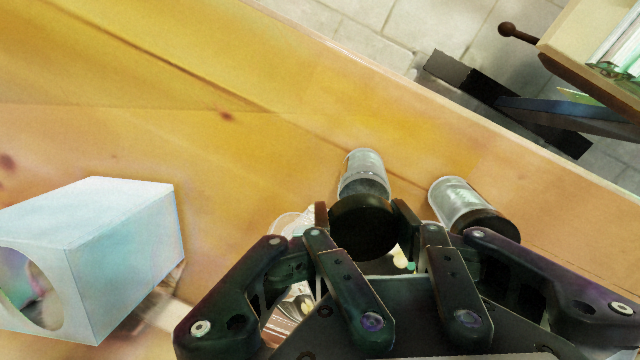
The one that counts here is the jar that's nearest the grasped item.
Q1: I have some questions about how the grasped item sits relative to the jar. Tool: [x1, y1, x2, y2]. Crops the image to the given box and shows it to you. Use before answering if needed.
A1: [290, 120, 440, 270]
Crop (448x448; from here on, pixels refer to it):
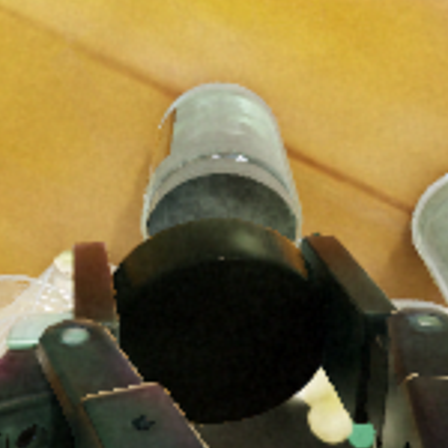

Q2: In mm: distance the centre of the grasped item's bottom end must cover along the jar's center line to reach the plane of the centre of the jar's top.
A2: 40.8 mm

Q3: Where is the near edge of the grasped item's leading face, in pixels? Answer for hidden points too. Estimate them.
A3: (210, 217)

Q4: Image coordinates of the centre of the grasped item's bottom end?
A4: (208, 304)

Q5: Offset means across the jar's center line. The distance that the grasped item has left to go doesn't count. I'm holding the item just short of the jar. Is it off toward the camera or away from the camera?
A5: It's off toward the camera.

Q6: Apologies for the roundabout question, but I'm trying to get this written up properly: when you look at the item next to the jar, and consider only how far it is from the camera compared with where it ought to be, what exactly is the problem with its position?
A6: It's too close to the camera

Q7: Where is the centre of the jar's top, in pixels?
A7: (221, 233)

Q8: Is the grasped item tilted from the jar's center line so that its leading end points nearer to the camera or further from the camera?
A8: nearer

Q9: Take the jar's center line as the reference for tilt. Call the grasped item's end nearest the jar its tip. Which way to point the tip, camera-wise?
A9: Away from the camera.

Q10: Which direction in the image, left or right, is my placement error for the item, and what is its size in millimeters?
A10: Left, 3.1 mm

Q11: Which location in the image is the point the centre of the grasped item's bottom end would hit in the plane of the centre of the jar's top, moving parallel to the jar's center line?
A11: (209, 226)

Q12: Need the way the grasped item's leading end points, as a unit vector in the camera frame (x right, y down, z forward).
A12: [-0.03, -0.52, 0.85]

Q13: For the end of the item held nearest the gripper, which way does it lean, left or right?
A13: right

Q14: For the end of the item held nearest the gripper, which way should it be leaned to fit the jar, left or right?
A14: left

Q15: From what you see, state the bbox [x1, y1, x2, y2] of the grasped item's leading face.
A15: [102, 217, 315, 381]

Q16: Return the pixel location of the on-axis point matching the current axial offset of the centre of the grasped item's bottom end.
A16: (223, 313)

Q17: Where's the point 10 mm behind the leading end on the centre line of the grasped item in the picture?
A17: (216, 337)
